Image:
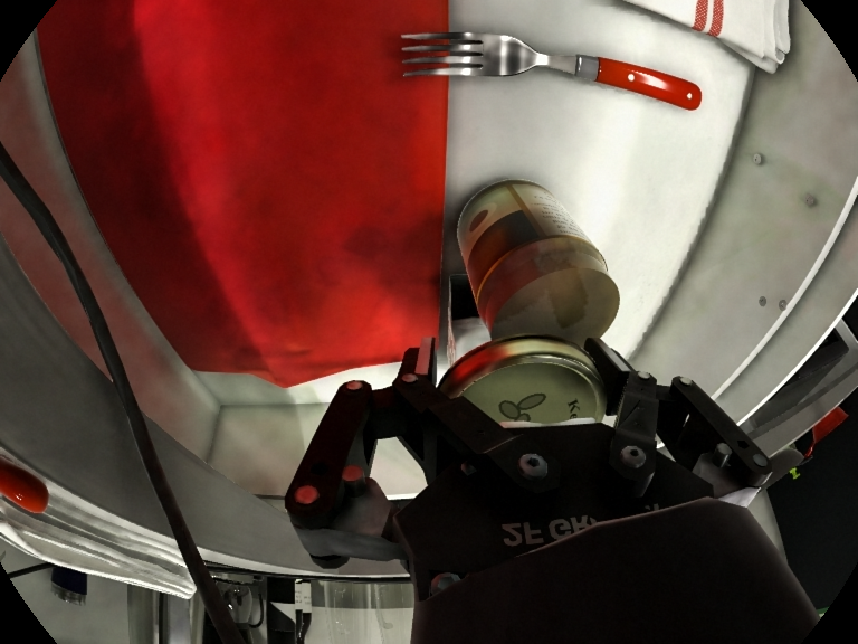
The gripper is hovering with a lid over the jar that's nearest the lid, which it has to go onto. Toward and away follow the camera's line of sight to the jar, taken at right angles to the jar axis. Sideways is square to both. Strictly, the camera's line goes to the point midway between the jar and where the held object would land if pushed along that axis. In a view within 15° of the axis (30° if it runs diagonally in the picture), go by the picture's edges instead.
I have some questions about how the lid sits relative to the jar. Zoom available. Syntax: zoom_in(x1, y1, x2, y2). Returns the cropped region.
zoom_in(350, 220, 760, 630)
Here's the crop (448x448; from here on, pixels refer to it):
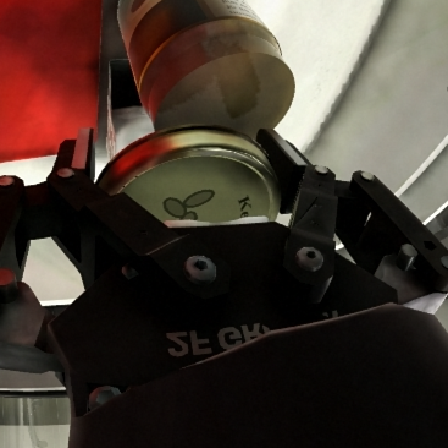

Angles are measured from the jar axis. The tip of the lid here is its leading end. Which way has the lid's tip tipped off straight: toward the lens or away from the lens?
Away from the lens, by 19°.

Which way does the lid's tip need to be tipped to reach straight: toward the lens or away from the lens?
Toward the lens, by 19°.

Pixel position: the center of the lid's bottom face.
(185, 204)

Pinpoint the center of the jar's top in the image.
(228, 113)

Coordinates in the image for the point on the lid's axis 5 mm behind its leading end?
(187, 213)

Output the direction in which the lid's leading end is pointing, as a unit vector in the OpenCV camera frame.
[0.04, -0.49, 0.87]

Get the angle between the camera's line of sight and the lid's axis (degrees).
45 degrees

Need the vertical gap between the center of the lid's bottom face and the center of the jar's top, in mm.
34 mm

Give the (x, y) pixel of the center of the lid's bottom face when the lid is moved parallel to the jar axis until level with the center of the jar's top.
(166, 138)

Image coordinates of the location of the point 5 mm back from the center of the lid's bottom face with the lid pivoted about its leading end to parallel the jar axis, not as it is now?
(188, 215)
